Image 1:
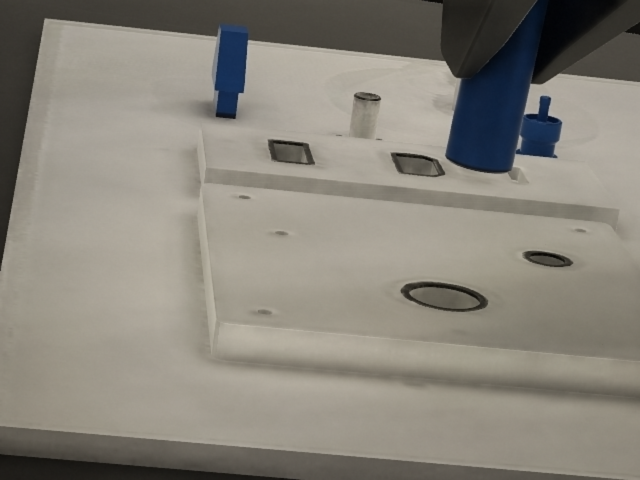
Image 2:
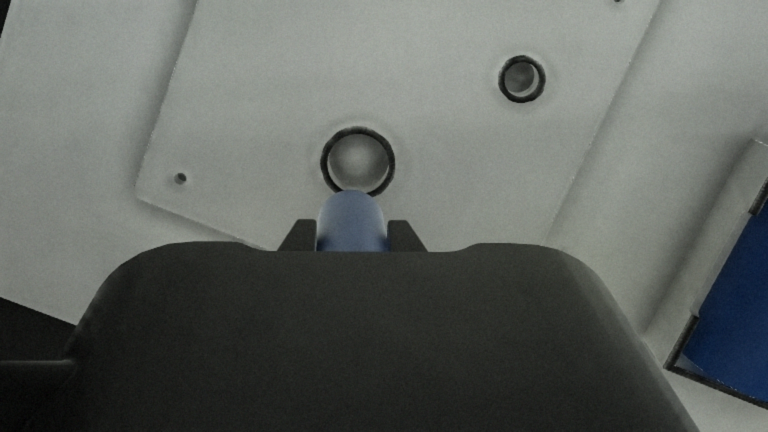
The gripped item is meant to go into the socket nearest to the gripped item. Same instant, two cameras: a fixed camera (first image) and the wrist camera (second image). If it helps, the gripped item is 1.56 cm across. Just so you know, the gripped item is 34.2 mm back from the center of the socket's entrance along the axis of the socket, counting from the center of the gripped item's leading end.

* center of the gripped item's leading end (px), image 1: [478, 164]
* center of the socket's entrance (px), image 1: [444, 296]
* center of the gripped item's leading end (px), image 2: [350, 220]
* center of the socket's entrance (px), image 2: [358, 164]
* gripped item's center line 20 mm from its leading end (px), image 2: [351, 247]
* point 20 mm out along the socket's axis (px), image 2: [354, 181]
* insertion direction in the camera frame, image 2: [0.01, -0.28, 0.96]
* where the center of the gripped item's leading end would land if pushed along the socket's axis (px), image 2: [356, 186]
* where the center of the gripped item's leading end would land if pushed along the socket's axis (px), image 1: [456, 305]
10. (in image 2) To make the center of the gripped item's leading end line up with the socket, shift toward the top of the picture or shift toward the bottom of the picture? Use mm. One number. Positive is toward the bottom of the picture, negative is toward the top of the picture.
-6.1
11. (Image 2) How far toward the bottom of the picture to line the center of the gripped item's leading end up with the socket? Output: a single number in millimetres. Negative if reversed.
-6.1
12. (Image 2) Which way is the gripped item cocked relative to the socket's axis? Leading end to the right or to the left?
left
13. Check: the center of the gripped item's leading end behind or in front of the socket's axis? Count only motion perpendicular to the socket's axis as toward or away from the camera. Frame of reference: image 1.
in front
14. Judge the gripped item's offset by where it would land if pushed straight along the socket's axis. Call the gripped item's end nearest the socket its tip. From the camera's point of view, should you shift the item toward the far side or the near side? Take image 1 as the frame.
The far side
